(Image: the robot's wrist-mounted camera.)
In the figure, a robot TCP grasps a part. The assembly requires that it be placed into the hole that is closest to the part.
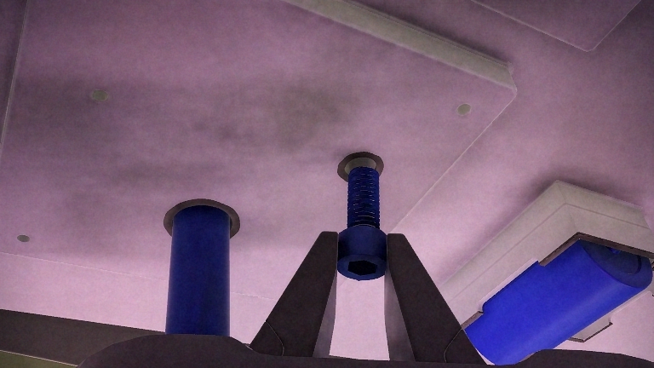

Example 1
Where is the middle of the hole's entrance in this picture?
(360, 168)
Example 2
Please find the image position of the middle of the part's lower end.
(363, 174)
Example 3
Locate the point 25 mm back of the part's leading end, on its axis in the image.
(361, 255)
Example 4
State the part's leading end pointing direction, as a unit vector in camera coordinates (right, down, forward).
[0.06, -0.79, 0.61]
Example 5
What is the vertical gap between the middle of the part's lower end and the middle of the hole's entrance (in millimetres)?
4 mm
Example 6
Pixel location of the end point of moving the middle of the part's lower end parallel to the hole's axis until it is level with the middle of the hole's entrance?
(361, 163)
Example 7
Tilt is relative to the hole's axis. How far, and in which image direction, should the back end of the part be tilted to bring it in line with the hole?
9.6° to the right
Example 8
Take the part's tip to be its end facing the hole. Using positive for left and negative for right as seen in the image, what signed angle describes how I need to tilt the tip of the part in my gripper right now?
9.6°
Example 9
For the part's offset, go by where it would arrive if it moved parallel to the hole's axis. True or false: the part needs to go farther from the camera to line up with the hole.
True
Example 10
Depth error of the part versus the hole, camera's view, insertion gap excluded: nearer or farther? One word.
nearer
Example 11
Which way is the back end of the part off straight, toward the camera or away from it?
Away from the camera, by 1.9°.
